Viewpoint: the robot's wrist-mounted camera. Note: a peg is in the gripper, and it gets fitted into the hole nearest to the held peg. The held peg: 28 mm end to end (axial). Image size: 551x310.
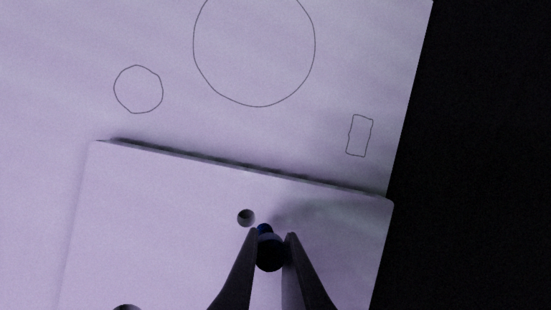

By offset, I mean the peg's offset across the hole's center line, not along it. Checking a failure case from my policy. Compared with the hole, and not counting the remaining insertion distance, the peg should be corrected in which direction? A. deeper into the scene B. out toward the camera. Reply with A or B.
B

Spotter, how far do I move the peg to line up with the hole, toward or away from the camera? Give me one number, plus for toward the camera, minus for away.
+4.9 mm

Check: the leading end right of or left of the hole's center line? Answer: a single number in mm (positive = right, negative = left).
6.7

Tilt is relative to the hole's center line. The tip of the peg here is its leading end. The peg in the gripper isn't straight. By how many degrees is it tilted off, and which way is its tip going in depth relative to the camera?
2°, tip away from the camera
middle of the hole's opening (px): x=246, y=218
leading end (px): x=263, y=231
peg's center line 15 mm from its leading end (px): x=267, y=243
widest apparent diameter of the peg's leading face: 18 px
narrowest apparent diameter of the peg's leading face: 17 px
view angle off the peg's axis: 19°
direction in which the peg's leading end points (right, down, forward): [-0.13, -0.05, 0.99]
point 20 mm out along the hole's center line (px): x=248, y=232
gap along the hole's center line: 9.3 mm
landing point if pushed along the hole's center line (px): x=261, y=224
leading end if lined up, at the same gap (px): x=247, y=224
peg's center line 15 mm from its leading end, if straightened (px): x=267, y=243
